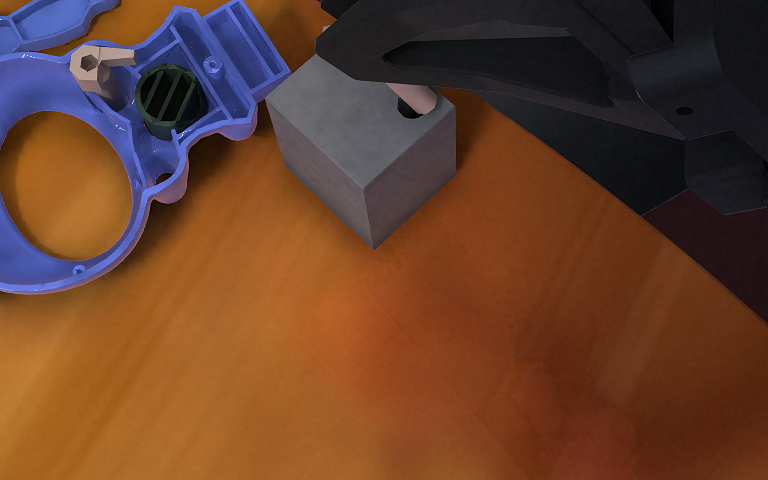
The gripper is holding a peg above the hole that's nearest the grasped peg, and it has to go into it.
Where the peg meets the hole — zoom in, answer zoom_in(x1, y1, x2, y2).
zoom_in(360, 50, 460, 150)
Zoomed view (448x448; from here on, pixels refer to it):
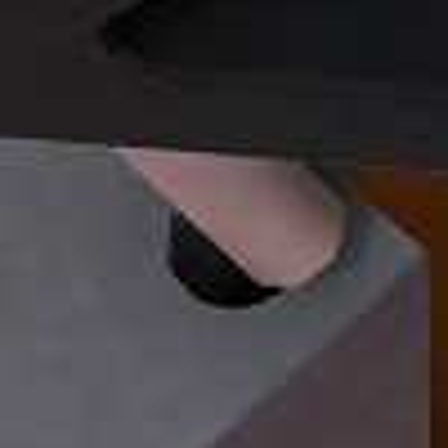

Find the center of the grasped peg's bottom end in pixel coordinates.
[292, 232]

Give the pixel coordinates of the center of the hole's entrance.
[234, 244]

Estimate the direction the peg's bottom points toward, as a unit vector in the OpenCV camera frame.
[0.48, 0.35, 0.80]

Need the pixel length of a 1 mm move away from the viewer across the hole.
16.8

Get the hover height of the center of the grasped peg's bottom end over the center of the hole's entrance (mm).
3.1 mm

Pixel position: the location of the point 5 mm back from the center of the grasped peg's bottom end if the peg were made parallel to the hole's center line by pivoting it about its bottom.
[289, 186]

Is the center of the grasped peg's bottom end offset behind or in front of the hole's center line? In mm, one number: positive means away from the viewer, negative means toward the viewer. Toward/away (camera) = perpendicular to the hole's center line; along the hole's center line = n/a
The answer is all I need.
-1.2

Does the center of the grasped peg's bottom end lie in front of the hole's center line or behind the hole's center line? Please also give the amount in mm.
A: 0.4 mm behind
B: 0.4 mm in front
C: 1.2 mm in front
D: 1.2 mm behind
C

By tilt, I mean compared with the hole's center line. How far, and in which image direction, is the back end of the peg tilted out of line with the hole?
26° to the left
